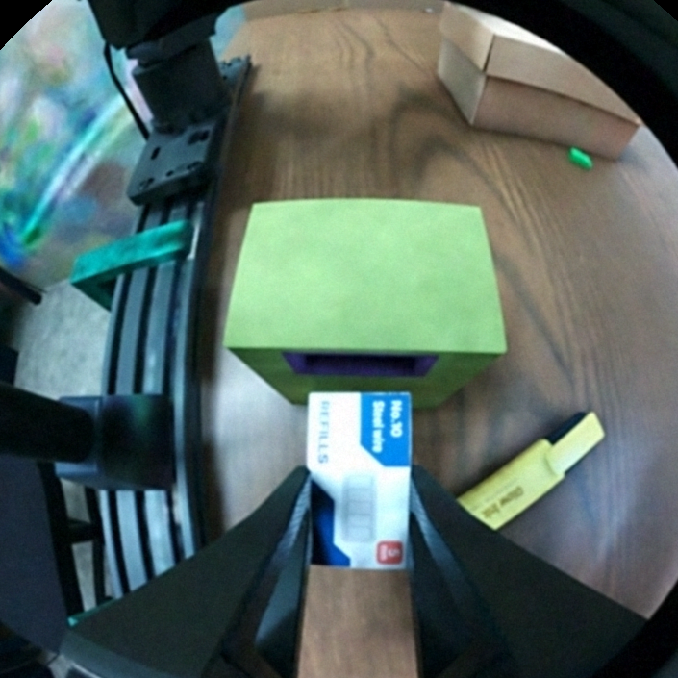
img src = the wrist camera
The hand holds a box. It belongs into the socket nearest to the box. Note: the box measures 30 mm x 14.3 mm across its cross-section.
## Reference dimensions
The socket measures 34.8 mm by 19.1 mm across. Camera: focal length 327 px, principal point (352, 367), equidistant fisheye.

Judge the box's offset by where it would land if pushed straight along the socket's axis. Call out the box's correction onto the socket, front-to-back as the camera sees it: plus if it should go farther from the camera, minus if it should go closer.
-12.8 mm

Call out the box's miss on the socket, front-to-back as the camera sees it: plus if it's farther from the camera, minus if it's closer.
+12.8 mm

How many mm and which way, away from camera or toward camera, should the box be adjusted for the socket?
12.8 mm toward the camera.

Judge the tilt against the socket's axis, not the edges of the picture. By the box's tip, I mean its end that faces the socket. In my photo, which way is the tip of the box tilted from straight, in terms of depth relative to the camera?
Toward the camera

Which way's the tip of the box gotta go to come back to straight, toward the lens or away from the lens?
Away

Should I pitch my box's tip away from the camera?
Yes.
